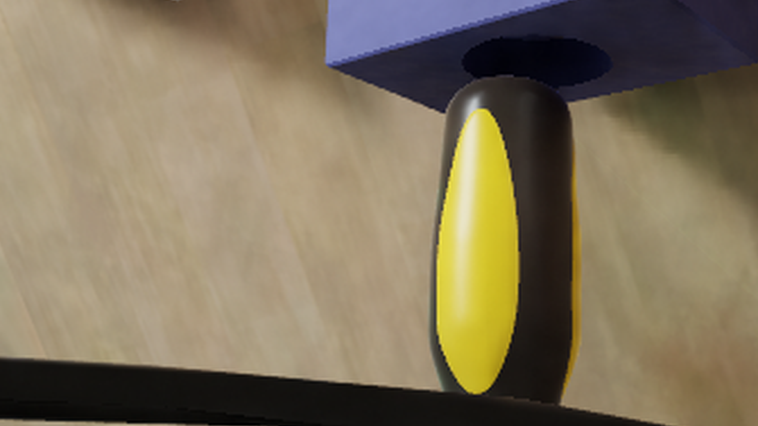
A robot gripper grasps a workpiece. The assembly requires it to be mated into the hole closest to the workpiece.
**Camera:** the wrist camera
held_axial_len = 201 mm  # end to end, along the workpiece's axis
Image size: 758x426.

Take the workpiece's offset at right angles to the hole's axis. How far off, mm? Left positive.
5.2 mm

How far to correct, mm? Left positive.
-5.2 mm

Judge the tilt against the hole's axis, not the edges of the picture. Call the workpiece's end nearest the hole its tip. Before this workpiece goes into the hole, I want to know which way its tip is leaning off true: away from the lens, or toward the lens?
Away from the lens

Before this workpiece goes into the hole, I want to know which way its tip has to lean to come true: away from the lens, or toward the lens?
Toward the lens
